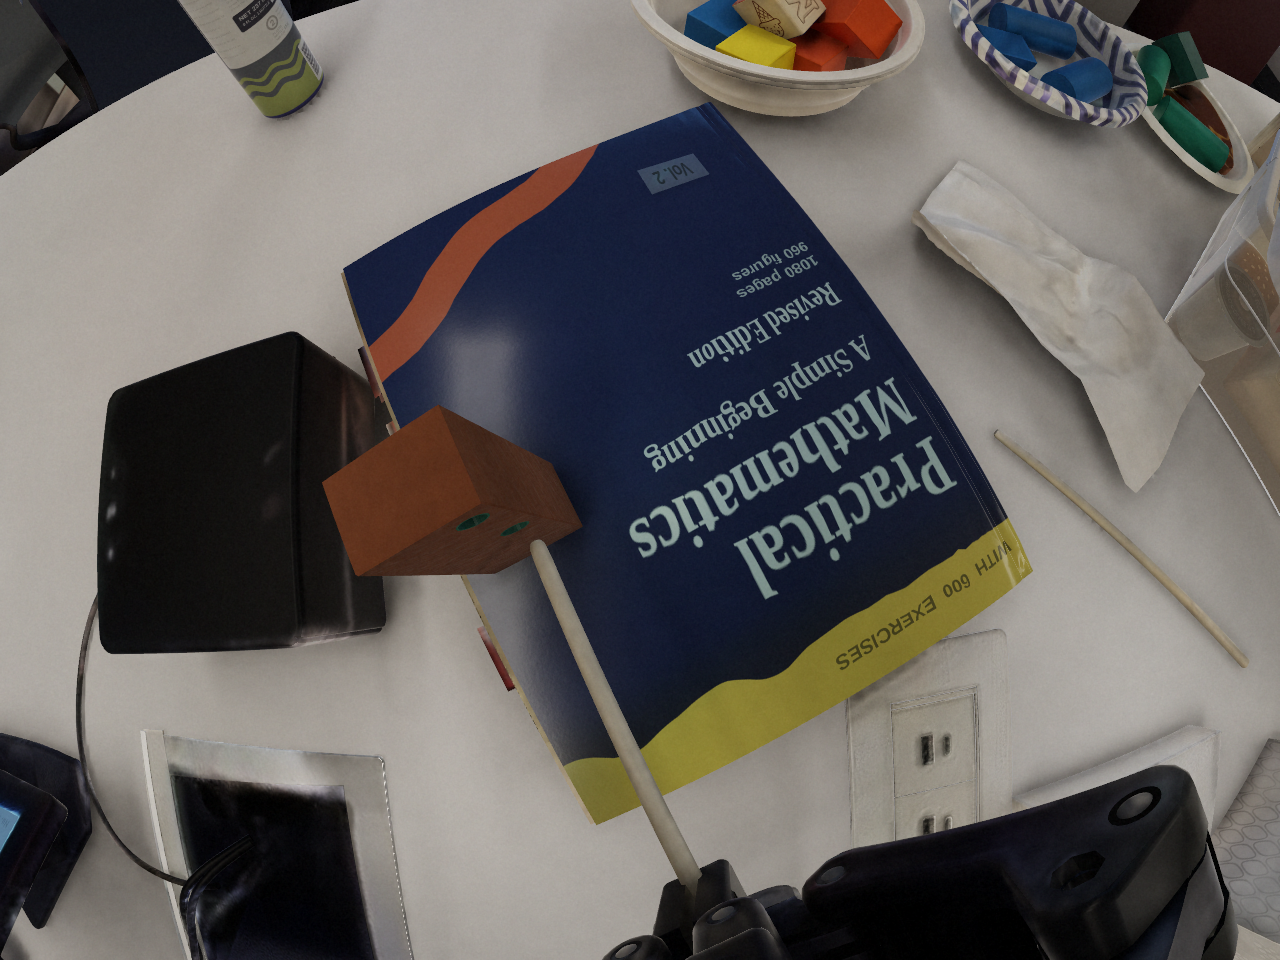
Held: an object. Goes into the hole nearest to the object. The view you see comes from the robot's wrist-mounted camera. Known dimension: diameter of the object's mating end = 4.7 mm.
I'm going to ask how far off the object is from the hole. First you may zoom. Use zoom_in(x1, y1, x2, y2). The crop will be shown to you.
zoom_in(470, 490, 620, 640)
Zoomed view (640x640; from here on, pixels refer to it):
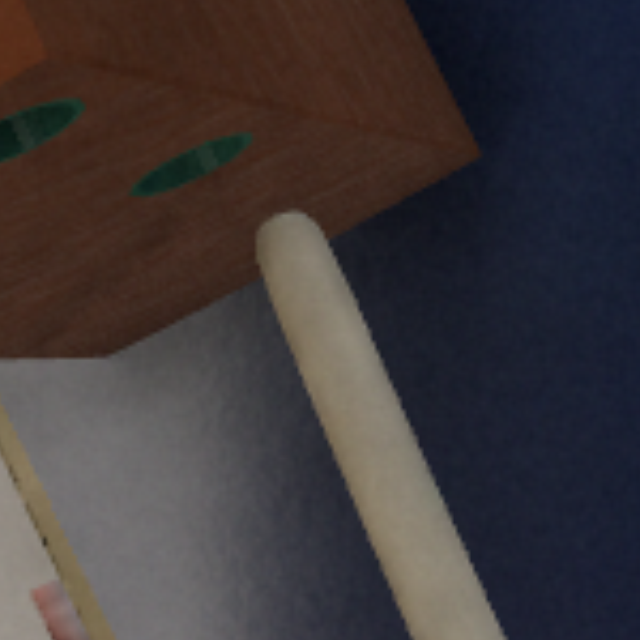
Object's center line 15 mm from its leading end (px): (370, 436)
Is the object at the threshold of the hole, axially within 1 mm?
No
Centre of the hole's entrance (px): (191, 165)
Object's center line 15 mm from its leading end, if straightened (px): (390, 448)
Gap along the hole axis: 5.9 mm
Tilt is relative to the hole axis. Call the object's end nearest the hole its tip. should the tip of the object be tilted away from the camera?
no
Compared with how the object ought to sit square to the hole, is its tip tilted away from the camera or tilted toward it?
Away from the camera
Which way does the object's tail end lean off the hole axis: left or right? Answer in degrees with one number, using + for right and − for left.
-3.1
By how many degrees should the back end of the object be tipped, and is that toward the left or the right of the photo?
3.1°, toward the right.
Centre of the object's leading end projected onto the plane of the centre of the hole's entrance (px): (241, 141)
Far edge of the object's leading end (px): (288, 242)
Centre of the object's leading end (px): (282, 226)
